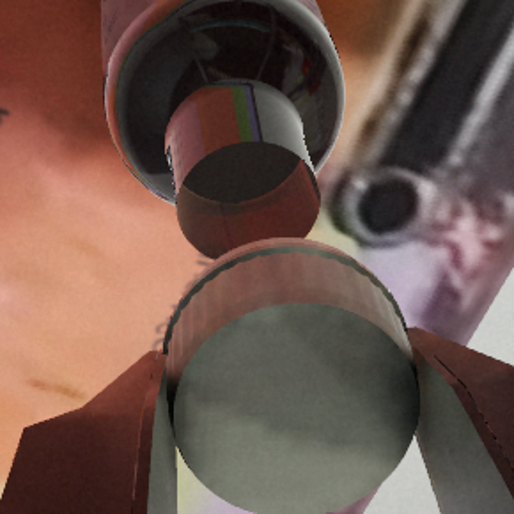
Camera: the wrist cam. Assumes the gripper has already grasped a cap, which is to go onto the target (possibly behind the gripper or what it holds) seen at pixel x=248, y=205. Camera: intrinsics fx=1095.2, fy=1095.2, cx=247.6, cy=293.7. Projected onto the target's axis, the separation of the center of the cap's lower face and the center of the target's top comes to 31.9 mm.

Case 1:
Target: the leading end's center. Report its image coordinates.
(282,341)
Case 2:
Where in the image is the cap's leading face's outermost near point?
(259,237)
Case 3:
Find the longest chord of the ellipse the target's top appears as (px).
146
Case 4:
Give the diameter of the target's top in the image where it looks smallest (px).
123
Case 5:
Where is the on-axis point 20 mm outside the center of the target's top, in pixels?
(266,284)
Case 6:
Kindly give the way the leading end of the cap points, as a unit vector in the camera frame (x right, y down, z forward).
[-0.06, -0.40, 0.92]
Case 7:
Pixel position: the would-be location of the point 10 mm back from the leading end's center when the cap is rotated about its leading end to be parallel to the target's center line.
(294,394)
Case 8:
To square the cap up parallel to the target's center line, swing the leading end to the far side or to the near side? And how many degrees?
14° to the near side
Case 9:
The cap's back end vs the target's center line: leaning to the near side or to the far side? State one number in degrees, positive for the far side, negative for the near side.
-14
